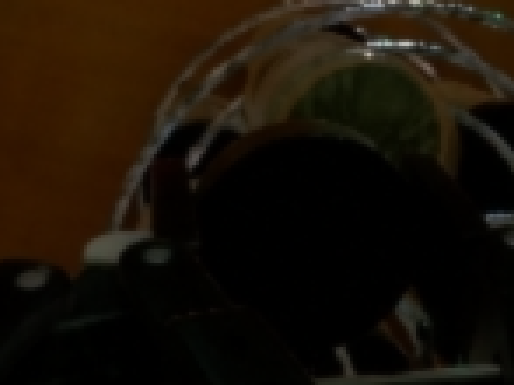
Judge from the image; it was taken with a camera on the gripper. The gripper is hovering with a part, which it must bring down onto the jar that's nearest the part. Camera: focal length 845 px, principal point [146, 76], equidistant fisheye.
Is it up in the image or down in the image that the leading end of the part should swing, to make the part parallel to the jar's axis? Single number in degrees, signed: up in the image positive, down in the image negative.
-4
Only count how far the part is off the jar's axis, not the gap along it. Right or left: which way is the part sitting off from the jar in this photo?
left
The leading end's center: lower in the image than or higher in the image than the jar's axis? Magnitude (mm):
12.5 mm lower
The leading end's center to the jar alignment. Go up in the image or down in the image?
Up
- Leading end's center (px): [297, 228]
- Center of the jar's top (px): [359, 146]
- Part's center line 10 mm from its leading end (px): [306, 247]
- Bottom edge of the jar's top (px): [355, 227]
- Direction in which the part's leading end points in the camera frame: [0.00, -0.19, 0.98]
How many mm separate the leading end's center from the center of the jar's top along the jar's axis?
Can't tell exactly at this size: probably 12 to 32 mm. A closer look would help.
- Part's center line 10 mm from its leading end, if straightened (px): [303, 243]
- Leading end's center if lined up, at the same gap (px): [378, 166]
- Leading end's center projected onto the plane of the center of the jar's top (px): [287, 201]
